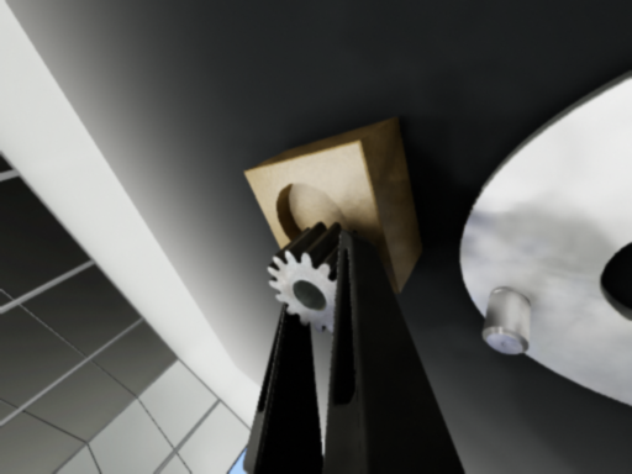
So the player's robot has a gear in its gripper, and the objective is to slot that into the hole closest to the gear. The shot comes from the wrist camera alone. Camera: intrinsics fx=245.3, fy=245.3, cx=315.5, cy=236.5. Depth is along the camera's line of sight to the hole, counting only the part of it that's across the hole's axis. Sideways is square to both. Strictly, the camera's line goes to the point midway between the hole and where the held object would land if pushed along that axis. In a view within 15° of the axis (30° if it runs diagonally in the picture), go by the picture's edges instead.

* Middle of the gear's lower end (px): (336, 261)
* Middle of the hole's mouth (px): (310, 225)
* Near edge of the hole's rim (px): (332, 199)
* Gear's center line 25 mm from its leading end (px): (308, 296)
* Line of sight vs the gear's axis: 45°
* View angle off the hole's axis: 51°
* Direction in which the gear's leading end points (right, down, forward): [0.51, -0.48, 0.72]
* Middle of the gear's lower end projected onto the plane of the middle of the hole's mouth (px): (341, 255)
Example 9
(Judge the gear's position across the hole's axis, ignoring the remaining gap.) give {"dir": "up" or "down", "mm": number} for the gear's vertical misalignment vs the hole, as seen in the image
{"dir": "down", "mm": 20.8}
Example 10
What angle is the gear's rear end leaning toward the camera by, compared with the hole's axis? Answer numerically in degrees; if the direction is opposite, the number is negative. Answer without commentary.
7
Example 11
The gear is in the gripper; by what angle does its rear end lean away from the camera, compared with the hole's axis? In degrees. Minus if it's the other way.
-7
